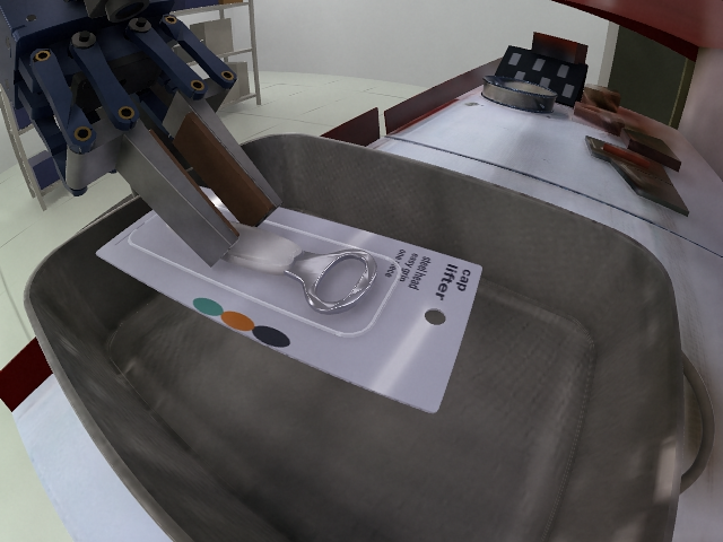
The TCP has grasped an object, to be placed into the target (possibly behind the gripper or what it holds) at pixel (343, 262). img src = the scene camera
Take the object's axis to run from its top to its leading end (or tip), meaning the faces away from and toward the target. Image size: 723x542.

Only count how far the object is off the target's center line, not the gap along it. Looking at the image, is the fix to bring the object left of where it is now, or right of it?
The fix is to bring it right.

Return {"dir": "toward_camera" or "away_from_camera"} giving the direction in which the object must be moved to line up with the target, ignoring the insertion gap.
{"dir": "away_from_camera"}

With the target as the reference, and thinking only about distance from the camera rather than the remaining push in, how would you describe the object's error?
Closer to the camera than the target

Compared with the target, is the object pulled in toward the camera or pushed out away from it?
Pulled in
